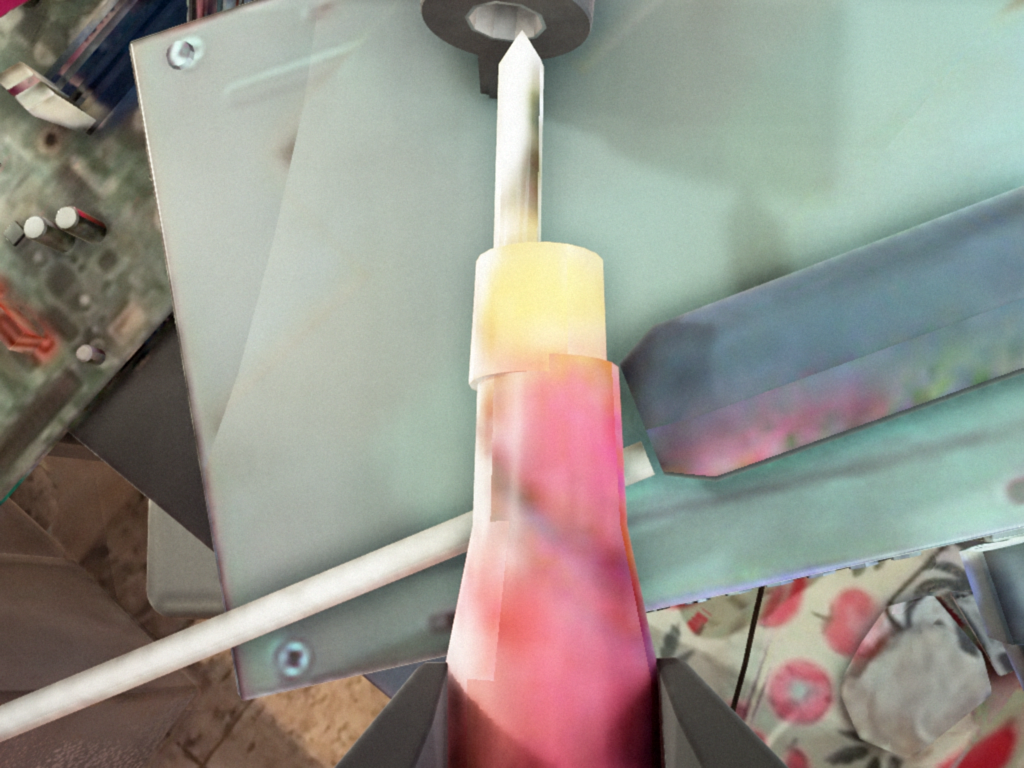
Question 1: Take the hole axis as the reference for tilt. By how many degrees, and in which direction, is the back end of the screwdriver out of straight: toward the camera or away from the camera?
6°, toward the camera
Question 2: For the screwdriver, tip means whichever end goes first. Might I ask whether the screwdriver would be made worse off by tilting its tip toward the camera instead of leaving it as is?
No
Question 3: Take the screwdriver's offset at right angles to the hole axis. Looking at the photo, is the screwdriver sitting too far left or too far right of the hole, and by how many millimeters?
Too far right, 2.2 mm
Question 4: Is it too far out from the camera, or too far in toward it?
Too far in toward the camera, 2.3 mm.
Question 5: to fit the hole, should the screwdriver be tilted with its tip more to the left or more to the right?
right
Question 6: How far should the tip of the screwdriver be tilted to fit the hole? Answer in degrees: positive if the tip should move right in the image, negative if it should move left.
+4°
